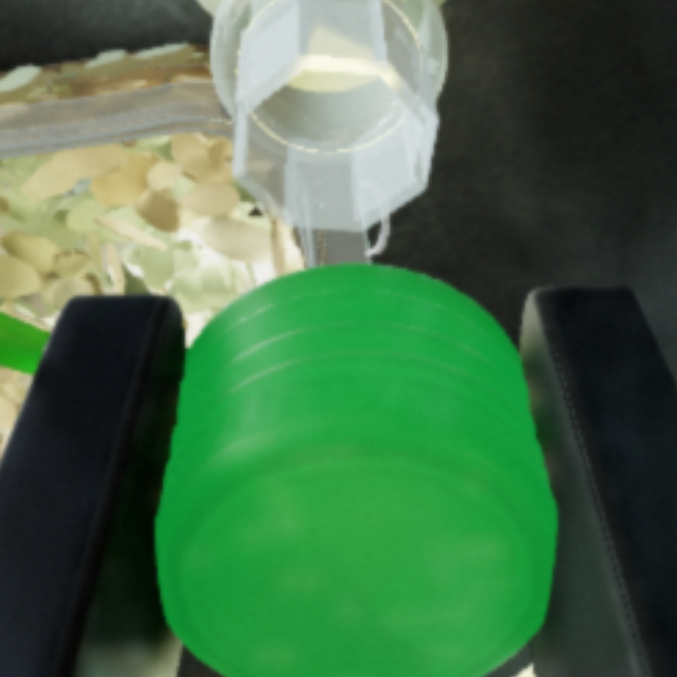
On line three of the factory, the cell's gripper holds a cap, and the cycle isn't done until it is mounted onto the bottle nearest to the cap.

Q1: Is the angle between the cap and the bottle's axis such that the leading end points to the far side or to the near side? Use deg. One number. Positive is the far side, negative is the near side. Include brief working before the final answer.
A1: Leading end at (350, 401)
10 mm back along its center line: (354, 496)
If it were straight, that would be at (355, 511)
The difference has a component of 14.3 px to the near side
At about 9.46 px/mm, that's 14.3 / 9.46 = 1.5 mm
Its tail end leans asin(1.5 / 10) = 9° that way, so its leading end points to the far side
Final answer: 9
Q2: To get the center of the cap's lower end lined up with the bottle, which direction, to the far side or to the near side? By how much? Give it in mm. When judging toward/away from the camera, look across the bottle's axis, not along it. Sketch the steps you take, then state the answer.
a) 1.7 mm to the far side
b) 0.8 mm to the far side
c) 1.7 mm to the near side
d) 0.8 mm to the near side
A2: Leading end at (350, 401), bottle at (333, 149)
Gap along the axis ≈ 31.2 mm
Pushed straight on, it lands at (338, 164)
Its miss has a component of 15.3 px to the far side
Scale that way ≈ 8.99 px/mm
Offset = 15.3 / 8.99 = 1.7 mm
Final answer: c
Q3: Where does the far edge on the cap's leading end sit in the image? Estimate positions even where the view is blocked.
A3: (355, 525)
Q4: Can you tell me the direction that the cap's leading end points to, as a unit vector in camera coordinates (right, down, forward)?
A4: [-0.01, -0.57, 0.82]
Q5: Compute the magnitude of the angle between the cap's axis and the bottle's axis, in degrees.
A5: 9 degrees
